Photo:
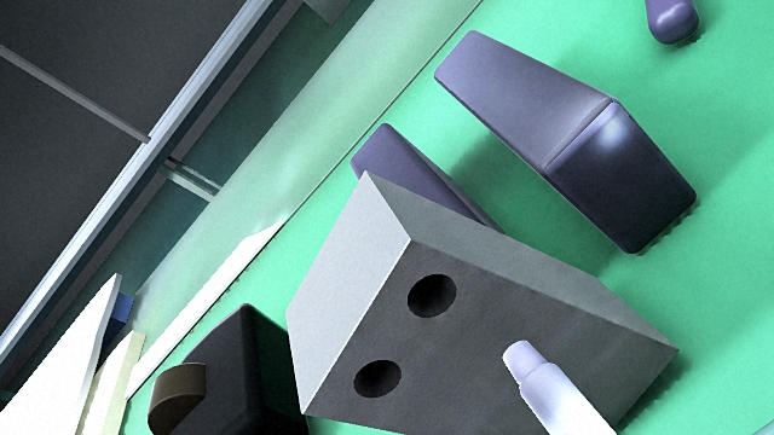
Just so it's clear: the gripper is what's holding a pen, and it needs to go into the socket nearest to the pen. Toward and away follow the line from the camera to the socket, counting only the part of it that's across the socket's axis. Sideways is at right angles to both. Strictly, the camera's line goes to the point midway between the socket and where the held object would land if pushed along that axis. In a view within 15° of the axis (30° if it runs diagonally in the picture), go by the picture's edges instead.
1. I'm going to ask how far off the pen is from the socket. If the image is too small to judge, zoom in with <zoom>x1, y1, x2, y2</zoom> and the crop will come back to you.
<zoom>290, 115, 610, 435</zoom>
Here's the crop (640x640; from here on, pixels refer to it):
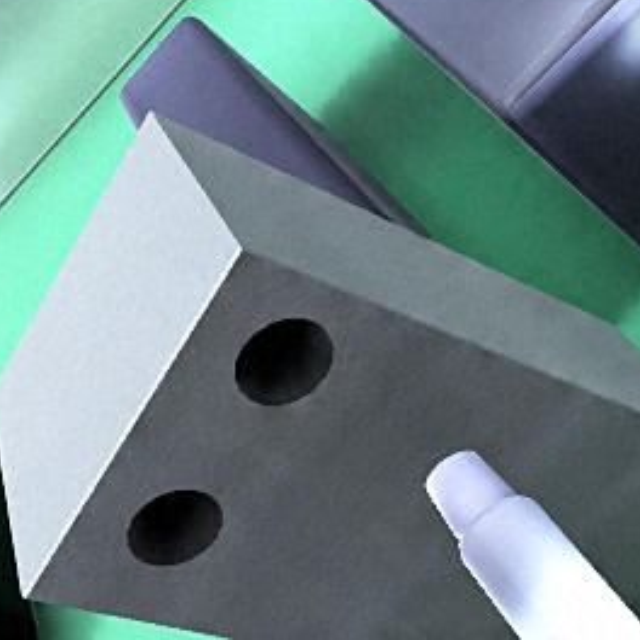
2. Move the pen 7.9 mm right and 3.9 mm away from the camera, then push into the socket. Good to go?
Not yet. That move goes the wrong way. Swing the pen's tail end 3° left and 10° towards the camera, pivoting on its leading end. Move the pen 7.9 mm left and 3.9 mm away from the camera. Then guide it straight in.
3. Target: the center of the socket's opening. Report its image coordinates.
x=284, y=362
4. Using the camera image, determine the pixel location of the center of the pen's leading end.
x=452, y=473
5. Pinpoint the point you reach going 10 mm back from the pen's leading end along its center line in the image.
x=523, y=561
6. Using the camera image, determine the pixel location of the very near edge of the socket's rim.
x=260, y=328
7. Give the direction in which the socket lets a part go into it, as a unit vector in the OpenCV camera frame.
[-0.27, -0.43, 0.86]
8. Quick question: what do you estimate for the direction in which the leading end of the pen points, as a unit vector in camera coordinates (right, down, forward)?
[-0.39, -0.52, 0.76]
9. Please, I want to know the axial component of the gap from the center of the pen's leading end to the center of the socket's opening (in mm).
29.5
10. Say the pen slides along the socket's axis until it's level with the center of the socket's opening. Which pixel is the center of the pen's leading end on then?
x=326, y=303
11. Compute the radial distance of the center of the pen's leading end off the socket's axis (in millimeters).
8.8
